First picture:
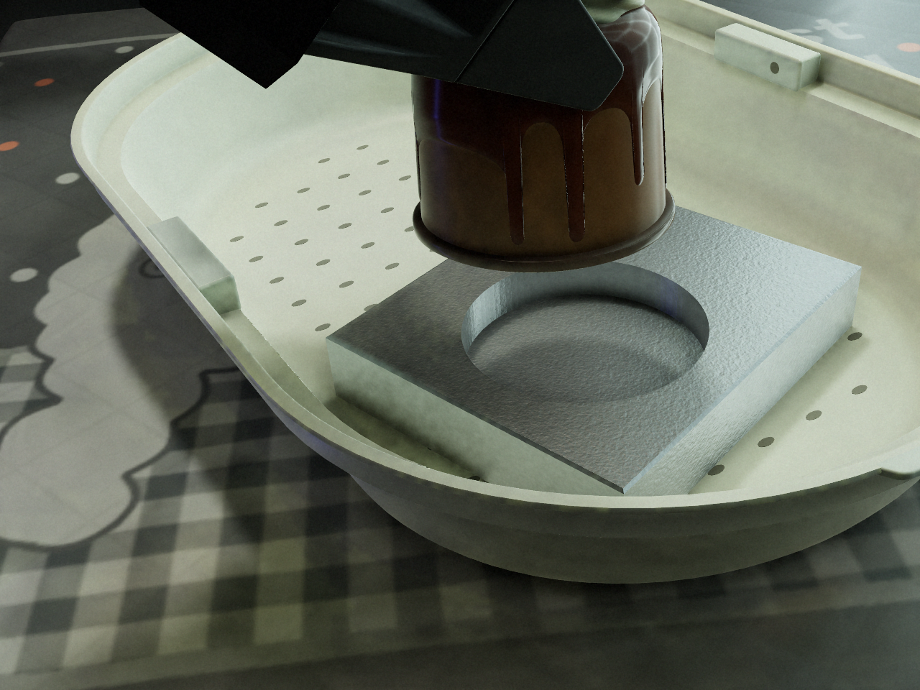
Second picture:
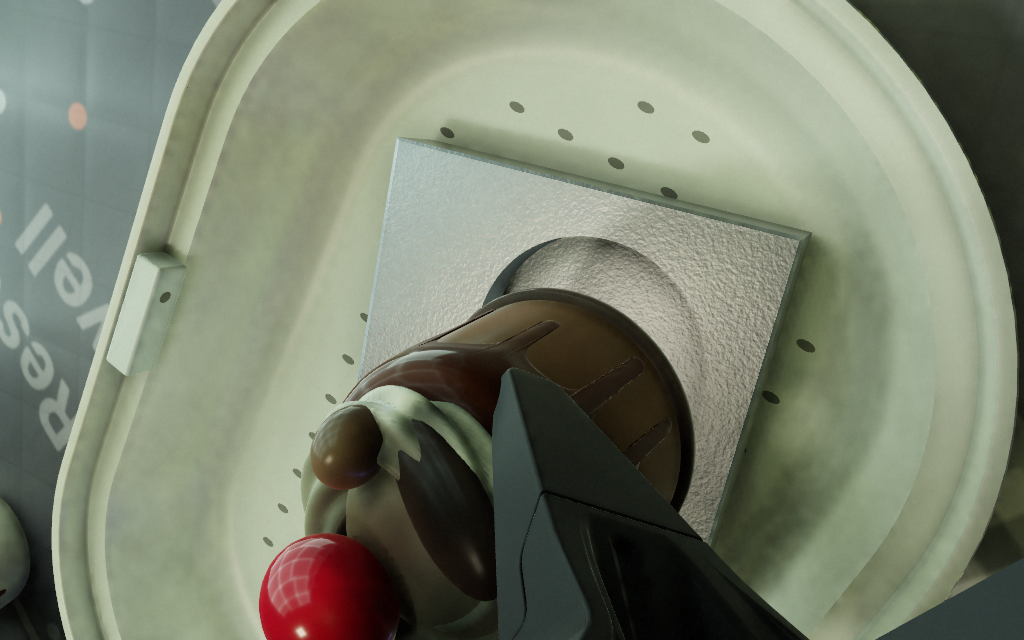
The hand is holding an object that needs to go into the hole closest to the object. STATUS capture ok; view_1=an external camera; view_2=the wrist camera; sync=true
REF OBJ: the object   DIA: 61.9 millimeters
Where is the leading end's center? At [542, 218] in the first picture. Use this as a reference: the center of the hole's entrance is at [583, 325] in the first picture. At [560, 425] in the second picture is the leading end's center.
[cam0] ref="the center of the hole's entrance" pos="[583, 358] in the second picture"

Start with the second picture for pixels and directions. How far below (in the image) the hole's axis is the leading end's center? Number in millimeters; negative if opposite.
7
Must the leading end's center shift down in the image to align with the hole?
no
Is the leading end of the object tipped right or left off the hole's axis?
right
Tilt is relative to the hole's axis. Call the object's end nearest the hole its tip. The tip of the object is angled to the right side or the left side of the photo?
It is angled to the right side.
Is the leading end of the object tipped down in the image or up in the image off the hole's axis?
up
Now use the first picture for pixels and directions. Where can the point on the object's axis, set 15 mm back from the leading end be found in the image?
[540, 158]
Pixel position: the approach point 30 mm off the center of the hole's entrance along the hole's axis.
[582, 225]
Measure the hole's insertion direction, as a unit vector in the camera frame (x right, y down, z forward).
[0.08, 0.80, 0.59]
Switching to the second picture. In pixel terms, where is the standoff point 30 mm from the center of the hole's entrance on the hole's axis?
[538, 385]
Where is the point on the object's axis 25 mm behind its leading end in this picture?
[500, 467]
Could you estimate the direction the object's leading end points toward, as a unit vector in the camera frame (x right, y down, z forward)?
[0.51, -0.21, 0.83]
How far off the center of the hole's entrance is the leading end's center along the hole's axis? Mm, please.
35 mm
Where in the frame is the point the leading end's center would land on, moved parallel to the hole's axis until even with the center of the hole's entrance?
[609, 388]
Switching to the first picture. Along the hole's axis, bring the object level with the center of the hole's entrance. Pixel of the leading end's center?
[546, 334]
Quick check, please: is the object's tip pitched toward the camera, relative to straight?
Yes
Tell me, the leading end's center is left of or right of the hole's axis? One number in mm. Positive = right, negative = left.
-10
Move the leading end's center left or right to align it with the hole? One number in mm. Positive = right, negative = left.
10
